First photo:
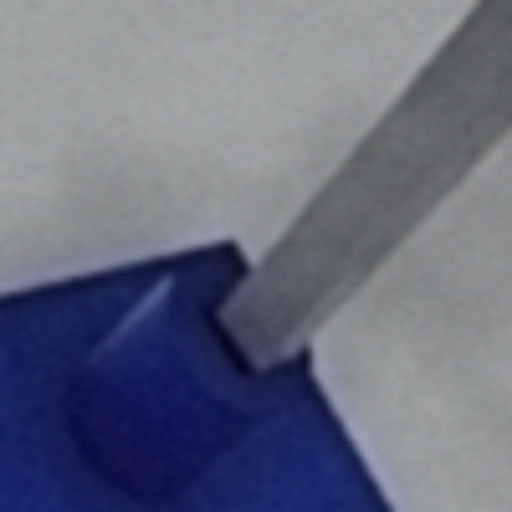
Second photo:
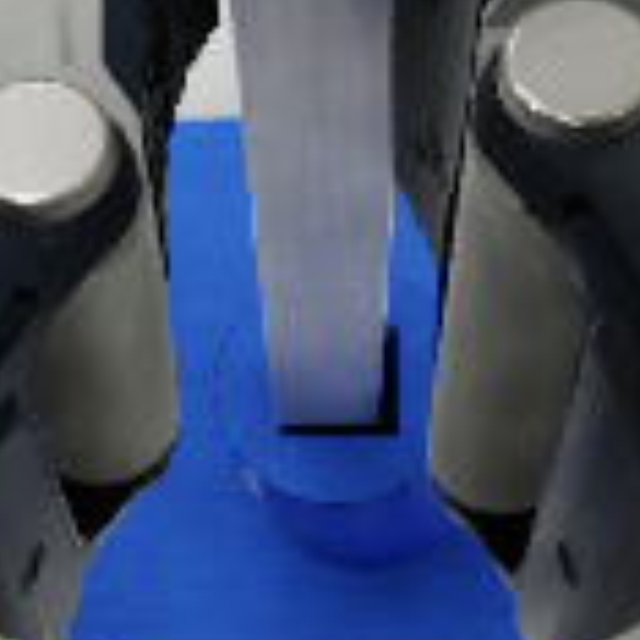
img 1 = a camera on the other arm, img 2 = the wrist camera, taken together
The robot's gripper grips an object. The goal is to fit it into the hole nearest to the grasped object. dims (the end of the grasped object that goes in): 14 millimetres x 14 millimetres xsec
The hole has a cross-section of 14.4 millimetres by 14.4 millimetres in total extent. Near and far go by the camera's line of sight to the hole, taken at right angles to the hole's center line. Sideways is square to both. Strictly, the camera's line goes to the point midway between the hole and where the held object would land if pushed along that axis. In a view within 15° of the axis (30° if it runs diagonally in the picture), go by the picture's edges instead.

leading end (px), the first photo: [255, 335]
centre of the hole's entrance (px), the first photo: [244, 333]
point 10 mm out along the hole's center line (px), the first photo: [274, 306]
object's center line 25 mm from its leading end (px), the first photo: [332, 250]
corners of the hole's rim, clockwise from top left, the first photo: [199, 307], [248, 293], [286, 358], [239, 375]
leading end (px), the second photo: [326, 377]
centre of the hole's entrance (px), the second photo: [340, 381]
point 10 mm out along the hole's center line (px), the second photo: [332, 357]
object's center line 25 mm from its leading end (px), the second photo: [325, 316]
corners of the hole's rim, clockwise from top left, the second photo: [288, 333], [395, 330], [394, 431], [284, 433]
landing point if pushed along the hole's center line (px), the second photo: [328, 382]
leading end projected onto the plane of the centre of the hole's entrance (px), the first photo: [248, 341]
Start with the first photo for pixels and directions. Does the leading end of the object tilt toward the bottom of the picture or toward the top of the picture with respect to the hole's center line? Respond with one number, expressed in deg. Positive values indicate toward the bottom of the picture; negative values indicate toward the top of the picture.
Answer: 6
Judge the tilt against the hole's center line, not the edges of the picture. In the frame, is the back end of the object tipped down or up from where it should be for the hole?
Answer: up
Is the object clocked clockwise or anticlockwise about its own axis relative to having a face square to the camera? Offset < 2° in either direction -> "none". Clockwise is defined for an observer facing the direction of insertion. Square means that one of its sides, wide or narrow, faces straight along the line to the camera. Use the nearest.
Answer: clockwise
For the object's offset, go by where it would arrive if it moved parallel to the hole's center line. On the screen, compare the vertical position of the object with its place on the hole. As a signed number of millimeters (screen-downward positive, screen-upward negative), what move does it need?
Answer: -1.7 mm
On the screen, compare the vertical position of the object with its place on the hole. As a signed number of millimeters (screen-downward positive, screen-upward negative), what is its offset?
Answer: +1.7 mm
